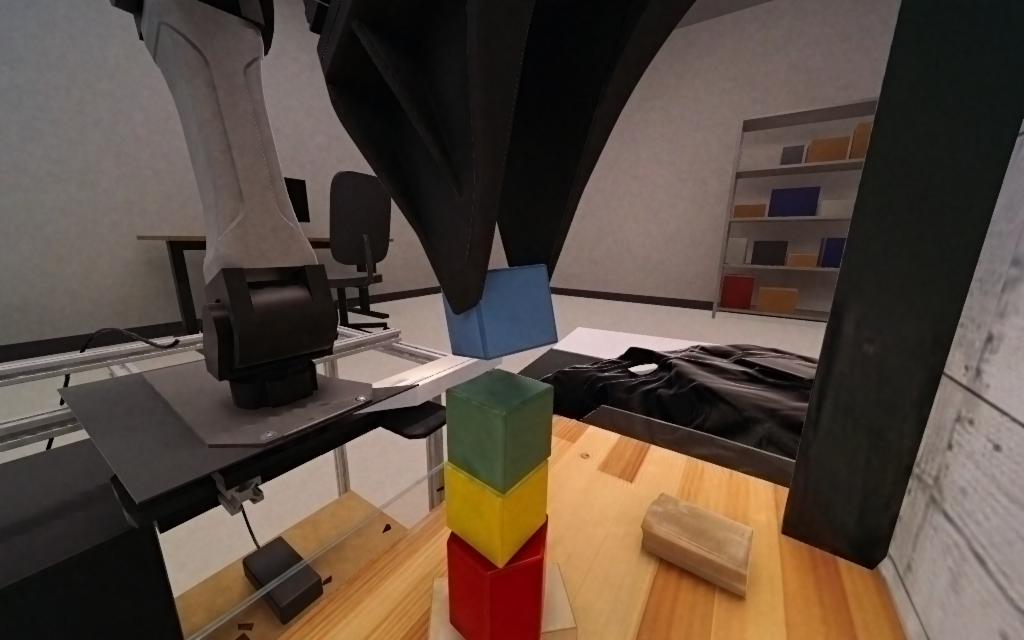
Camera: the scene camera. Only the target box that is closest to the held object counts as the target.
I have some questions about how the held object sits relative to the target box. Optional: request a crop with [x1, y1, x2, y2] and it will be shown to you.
[370, 220, 630, 480]
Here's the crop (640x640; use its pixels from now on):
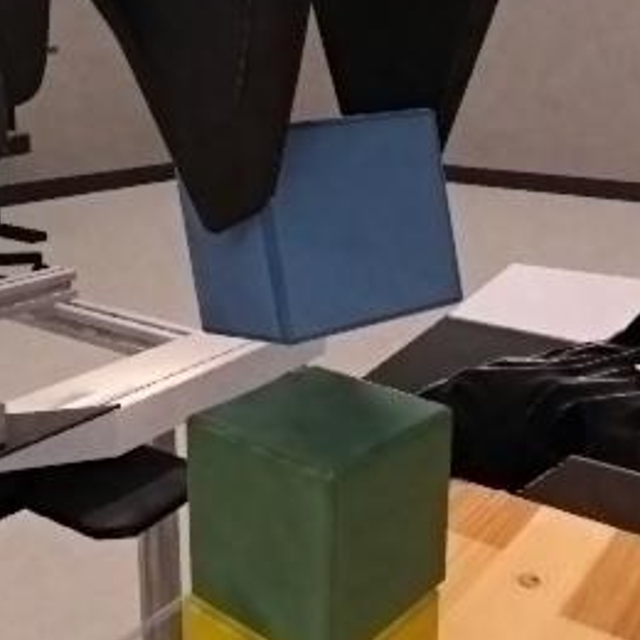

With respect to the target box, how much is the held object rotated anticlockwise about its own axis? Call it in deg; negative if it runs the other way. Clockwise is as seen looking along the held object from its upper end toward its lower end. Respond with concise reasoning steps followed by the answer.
Across its lower end, its midline runs from [238, 341] to [407, 300]
Matched to the target box, that would run from [257, 341] to [387, 300]
So it's rolled about 19° clockwise
So: -19

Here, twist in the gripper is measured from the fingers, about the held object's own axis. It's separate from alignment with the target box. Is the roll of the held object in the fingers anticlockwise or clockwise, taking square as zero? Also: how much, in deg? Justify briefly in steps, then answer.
Across its lower end, its midline runs from [238, 341] to [407, 300]
Square in the fingers, that would run from [252, 341] to [392, 300]
So it's rolled about 15° clockwise
So: Clockwise, 15°

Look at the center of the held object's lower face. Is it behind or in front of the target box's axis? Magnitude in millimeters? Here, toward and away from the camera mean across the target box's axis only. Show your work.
Lower end at [327, 319], target box at [322, 410]
Gap along the axis ≈ 13.7 mm
Pushed straight on, it lands at [327, 406]
Its miss has a component of 4.0 px away from the viewer
Scale that way ≈ 2.72 px/mm
Offset = 4.0 / 2.72 = 1.5 mm
So: Behind, 1.5 mm

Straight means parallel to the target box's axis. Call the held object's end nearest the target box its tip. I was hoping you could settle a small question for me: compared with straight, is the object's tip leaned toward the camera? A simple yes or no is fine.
Yes

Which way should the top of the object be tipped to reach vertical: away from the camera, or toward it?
toward

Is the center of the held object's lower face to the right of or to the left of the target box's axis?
Right

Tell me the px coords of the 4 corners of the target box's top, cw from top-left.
[184, 414], [316, 362], [456, 406], [330, 476]

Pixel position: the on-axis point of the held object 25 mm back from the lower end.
[299, 151]

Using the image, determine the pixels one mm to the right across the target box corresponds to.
6.7

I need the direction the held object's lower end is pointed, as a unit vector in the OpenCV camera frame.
[0.16, 0.99, 0.05]

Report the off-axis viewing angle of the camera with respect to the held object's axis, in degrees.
82°

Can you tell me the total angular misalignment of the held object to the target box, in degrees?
14°
